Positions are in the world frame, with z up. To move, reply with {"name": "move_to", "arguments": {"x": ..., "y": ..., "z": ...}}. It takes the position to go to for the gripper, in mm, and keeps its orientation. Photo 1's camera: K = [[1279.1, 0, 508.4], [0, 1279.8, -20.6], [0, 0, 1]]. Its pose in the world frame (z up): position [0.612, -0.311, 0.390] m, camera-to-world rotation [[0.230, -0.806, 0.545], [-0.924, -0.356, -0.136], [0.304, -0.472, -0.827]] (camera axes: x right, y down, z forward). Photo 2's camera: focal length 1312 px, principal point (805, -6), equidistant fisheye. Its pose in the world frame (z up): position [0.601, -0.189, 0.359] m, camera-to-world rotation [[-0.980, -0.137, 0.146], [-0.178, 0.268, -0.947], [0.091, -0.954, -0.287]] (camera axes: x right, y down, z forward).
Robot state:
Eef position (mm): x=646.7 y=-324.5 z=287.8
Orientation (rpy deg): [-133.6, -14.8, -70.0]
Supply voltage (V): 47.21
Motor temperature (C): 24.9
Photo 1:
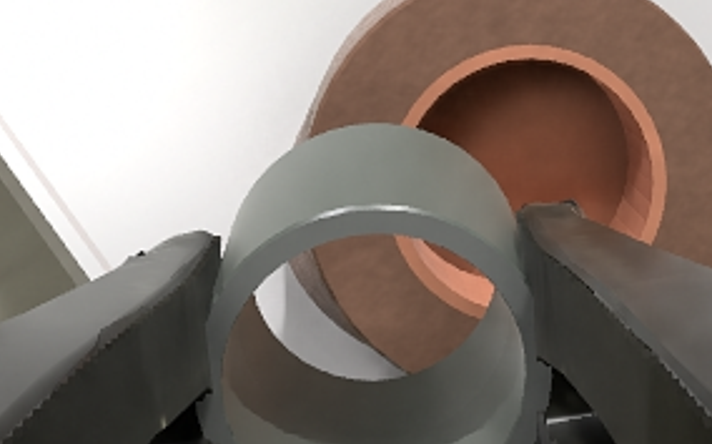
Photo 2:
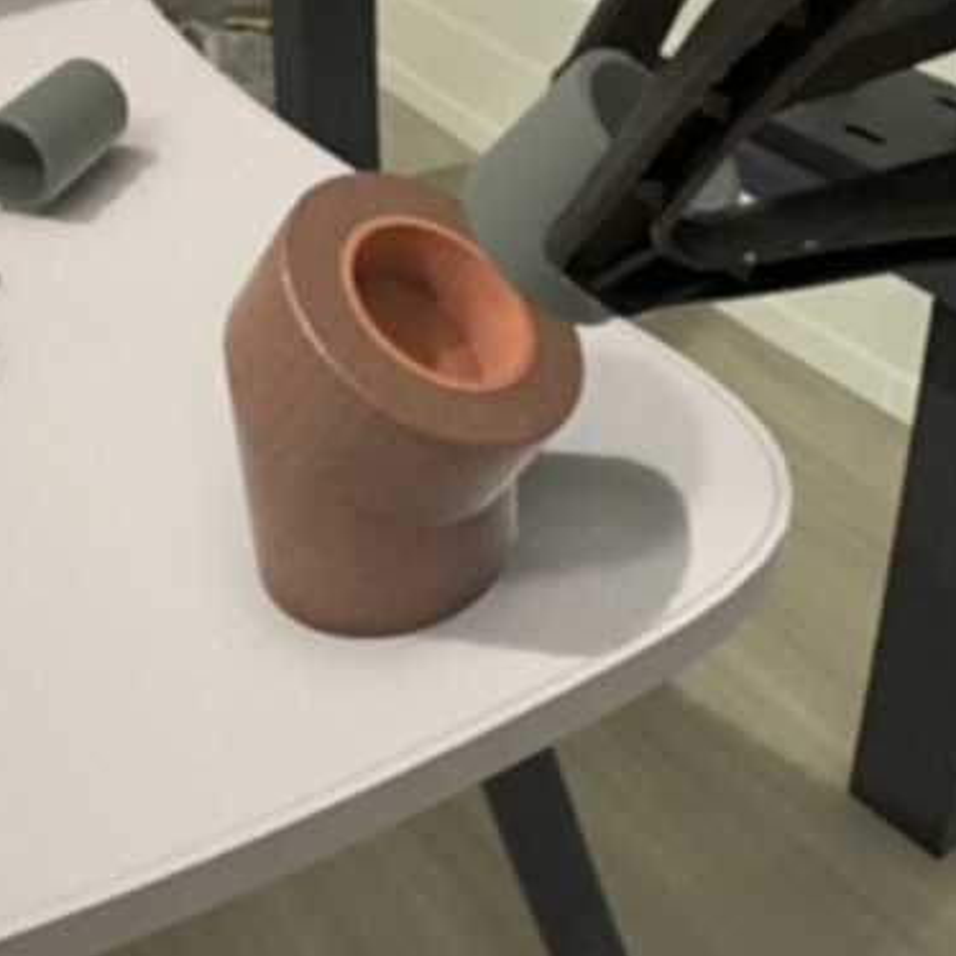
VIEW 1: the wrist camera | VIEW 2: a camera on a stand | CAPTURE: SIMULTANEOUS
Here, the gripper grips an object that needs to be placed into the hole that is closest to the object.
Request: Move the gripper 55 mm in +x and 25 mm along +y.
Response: {"name": "move_to", "arguments": {"x": 701.7, "y": -299.5, "z": 287.8}}
